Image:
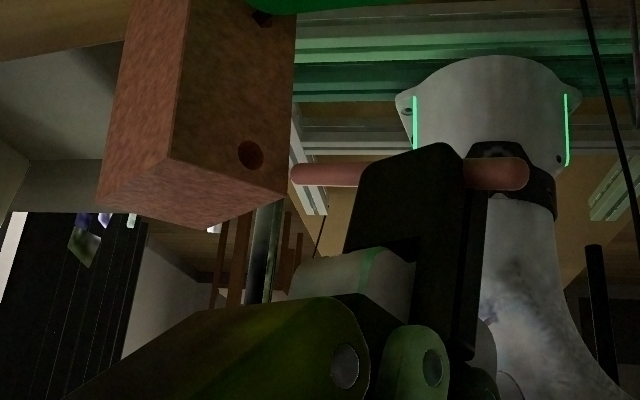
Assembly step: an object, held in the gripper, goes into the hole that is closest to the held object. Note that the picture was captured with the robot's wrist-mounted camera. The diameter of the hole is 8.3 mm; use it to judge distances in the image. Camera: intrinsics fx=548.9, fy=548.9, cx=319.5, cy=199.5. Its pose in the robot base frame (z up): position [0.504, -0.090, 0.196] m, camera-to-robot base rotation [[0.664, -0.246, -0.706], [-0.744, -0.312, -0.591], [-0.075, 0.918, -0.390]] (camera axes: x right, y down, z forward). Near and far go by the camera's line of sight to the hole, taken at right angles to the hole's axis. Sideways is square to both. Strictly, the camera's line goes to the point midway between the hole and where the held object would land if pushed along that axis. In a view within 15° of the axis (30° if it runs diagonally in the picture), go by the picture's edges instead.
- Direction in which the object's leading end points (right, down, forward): [-0.64, -0.03, 0.76]
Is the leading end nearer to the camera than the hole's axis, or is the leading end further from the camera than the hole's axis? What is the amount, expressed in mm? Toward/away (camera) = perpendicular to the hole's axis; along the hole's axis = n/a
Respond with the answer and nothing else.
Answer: Further, 5.4 mm
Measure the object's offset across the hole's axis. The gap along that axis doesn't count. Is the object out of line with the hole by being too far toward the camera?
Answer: No
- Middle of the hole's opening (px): (251,155)
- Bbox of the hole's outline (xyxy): [237, 140, 263, 170]
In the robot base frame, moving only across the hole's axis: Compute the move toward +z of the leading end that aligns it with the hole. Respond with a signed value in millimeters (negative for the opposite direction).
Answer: -3.8
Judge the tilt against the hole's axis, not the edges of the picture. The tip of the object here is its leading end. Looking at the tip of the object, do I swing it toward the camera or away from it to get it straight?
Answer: Toward
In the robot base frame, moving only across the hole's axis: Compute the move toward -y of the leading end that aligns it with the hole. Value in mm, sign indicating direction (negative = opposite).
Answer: -10.4
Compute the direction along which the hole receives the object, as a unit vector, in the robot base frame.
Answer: [-1.00, 0.00, 0.00]
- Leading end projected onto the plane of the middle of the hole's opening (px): (280,181)
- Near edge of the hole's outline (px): (239,160)
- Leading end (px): (295,174)
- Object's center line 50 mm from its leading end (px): (451,173)
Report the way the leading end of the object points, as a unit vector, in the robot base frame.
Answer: [-0.96, 0.04, -0.28]
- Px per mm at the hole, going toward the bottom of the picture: 3.8
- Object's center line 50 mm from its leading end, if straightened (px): (452,105)
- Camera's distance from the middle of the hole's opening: 14.8 cm
